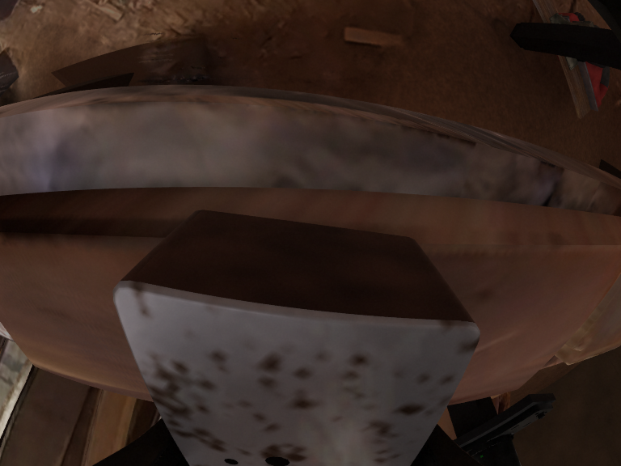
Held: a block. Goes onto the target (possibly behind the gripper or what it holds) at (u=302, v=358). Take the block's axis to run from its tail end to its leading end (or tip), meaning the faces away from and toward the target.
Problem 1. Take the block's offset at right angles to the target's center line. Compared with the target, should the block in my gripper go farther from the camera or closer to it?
It should go farther from the camera.
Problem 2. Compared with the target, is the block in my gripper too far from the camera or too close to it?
It's too close to the camera.
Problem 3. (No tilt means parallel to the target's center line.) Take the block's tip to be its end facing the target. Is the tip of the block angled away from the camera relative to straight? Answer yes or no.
yes
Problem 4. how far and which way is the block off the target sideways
1.0 mm left
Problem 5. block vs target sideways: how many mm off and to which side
1.0 mm, left
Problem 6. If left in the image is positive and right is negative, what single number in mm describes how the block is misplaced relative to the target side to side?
+1.0 mm
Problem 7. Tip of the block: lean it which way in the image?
Left
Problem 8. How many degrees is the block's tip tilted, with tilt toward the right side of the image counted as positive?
3.3°
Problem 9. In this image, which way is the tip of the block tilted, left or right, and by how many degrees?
Right, 3.3 degrees
